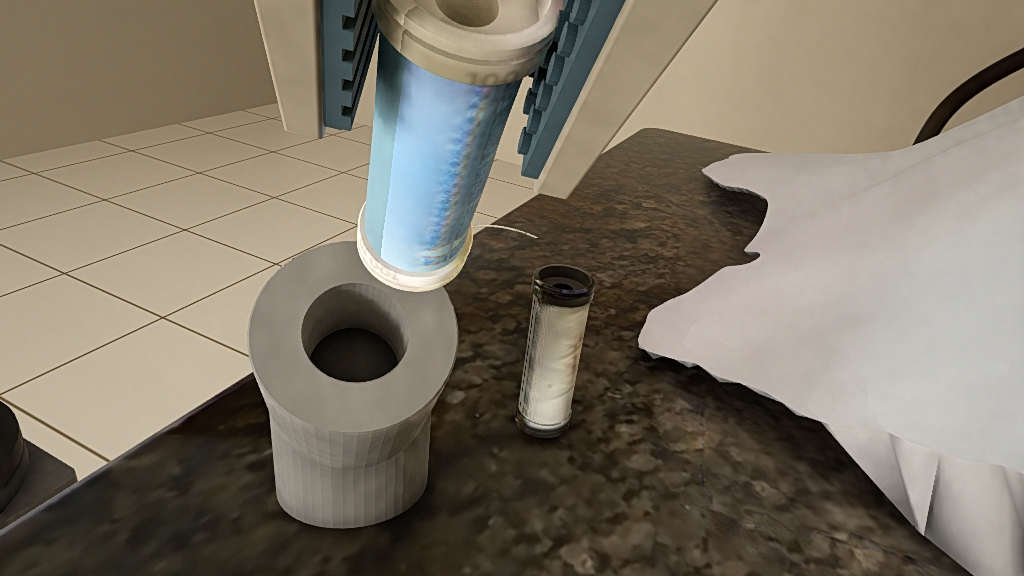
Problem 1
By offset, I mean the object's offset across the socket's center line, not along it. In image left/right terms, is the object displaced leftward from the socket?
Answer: No
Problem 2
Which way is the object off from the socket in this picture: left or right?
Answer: right
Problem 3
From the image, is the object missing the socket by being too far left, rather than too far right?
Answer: No
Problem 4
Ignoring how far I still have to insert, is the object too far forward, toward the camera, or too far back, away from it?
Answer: It's too far back.
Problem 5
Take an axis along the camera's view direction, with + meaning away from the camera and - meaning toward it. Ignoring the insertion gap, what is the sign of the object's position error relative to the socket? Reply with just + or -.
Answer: +
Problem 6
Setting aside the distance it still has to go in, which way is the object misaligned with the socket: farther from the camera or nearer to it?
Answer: Farther
